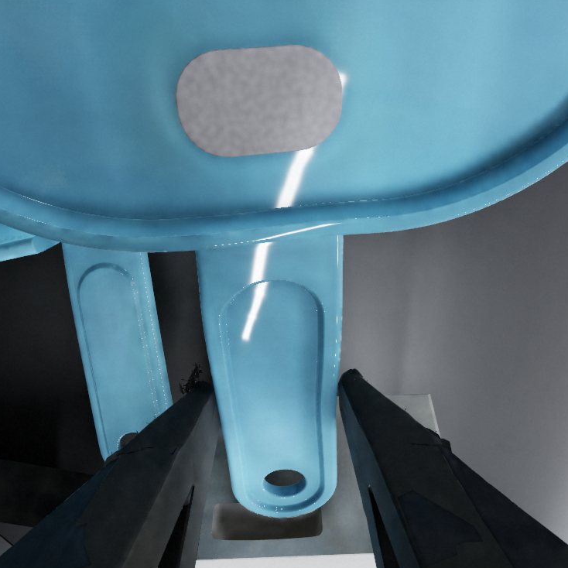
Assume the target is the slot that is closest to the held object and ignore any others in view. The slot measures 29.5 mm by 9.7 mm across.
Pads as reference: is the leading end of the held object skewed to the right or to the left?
Left
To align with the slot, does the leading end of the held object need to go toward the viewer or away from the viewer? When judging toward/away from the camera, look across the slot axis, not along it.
Toward
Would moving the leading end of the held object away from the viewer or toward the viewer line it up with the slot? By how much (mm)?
Toward, 2.6 mm
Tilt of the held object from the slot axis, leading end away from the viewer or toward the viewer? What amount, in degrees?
Toward, 14°
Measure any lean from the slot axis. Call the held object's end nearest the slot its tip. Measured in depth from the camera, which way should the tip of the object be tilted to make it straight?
Away from the camera
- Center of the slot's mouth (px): [267, 520]
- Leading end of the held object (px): [284, 507]
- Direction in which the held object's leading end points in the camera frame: [0.01, 0.81, 0.59]
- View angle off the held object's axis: 31°
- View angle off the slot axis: 16°
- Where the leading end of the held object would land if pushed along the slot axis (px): [284, 508]
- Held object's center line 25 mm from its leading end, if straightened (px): [284, 472]
